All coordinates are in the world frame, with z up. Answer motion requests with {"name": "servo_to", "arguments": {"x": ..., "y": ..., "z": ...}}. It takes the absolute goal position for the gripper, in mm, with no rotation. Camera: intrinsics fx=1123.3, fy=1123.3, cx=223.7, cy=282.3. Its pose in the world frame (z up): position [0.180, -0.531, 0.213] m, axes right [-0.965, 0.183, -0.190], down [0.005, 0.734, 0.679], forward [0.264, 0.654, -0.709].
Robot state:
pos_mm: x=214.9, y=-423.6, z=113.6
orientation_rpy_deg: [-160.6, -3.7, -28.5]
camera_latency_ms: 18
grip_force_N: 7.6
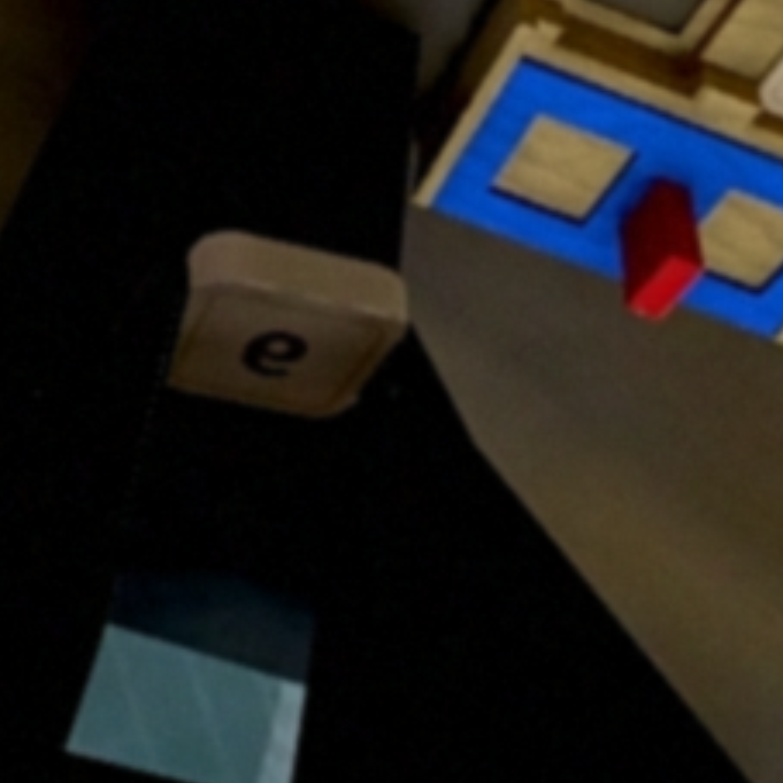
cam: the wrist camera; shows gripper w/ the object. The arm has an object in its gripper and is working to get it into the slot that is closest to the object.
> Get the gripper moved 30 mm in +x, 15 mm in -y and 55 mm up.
{"name": "servo_to", "arguments": {"x": 244.9, "y": -438.6, "z": 168.6}}

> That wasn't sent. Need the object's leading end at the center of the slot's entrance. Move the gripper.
{"name": "servo_to", "arguments": {"x": 214.4, "y": -421.4, "z": 115.9}}
